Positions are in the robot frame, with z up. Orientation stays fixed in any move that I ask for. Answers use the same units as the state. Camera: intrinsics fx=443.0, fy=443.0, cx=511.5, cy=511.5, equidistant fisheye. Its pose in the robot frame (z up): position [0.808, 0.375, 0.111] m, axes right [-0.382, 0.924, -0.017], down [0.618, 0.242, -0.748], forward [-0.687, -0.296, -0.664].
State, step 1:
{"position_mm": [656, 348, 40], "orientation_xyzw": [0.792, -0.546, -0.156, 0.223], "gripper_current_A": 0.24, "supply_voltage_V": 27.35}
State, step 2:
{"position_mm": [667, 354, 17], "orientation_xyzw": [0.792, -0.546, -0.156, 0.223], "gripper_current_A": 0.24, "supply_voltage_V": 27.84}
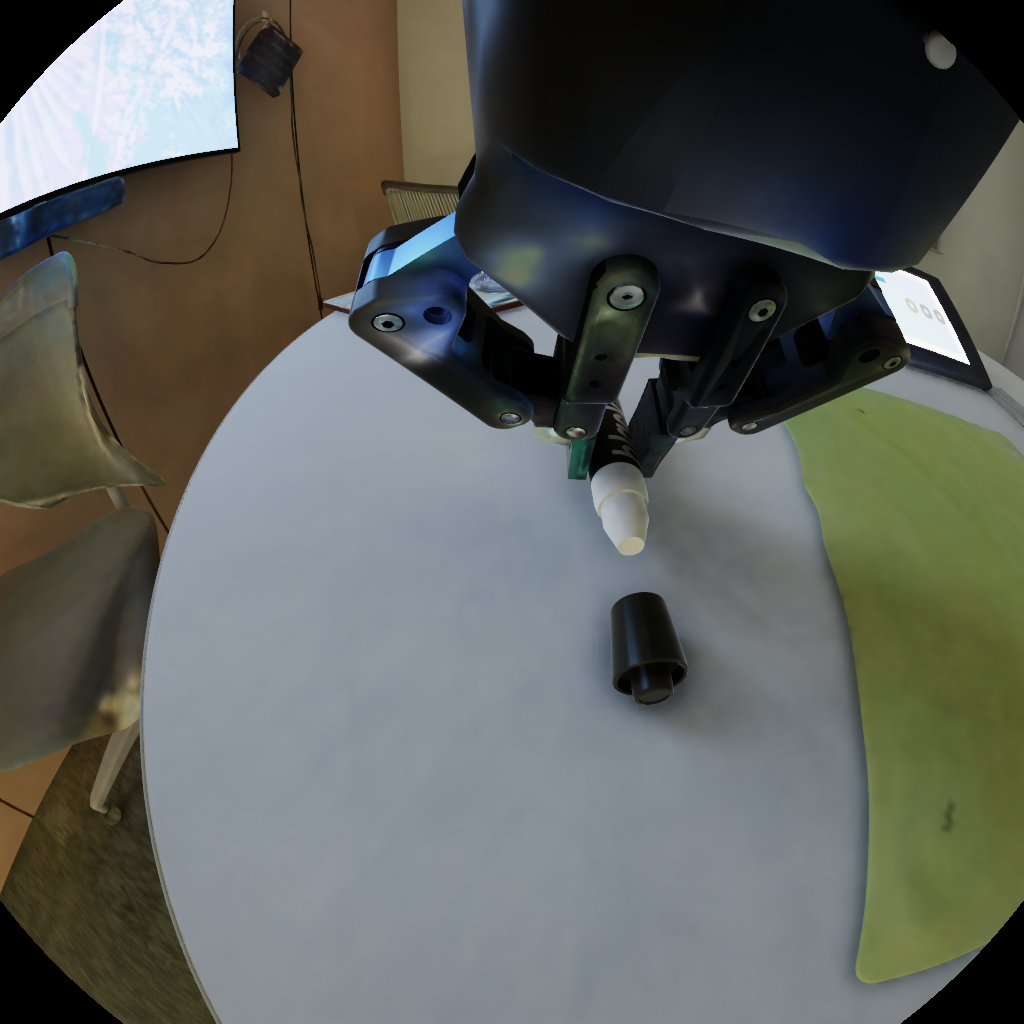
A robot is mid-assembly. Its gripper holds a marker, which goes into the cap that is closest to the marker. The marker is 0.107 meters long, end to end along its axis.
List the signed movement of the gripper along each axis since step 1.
[11, 6, -23]

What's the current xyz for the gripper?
[667, 354, 17]

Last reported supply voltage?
27.84 V

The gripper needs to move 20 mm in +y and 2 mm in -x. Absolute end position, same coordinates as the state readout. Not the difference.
[665, 374, 17]
